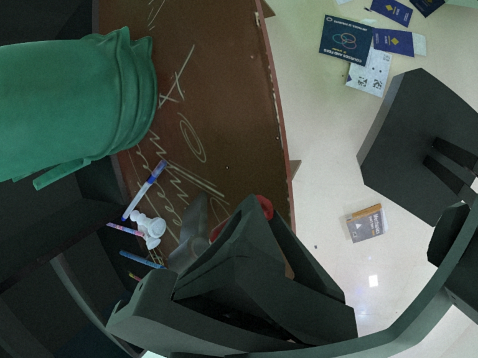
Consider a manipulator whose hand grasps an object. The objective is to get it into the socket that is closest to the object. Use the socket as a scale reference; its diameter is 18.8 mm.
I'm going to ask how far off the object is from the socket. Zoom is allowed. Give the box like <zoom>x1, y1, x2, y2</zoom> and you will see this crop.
<zoom>150, 200, 250, 300</zoom>
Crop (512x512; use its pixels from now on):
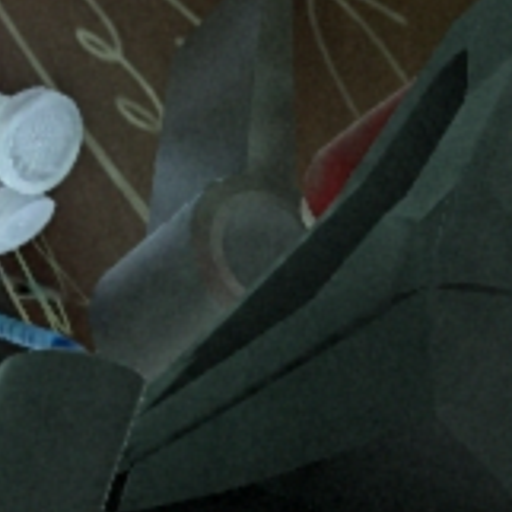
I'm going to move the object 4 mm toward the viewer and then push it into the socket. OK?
No. Tilt the object's rear end 3° away from the viewer, pivoting on its leading end. Then make that move, and push it straight in.
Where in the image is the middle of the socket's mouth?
(270, 252)
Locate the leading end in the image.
(322, 214)
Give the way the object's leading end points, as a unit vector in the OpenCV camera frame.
[-0.60, 0.55, 0.58]
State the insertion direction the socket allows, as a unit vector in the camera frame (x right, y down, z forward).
[-0.62, 0.58, 0.53]
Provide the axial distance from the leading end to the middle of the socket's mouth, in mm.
13 mm
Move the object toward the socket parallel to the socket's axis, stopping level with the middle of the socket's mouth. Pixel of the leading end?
(283, 241)
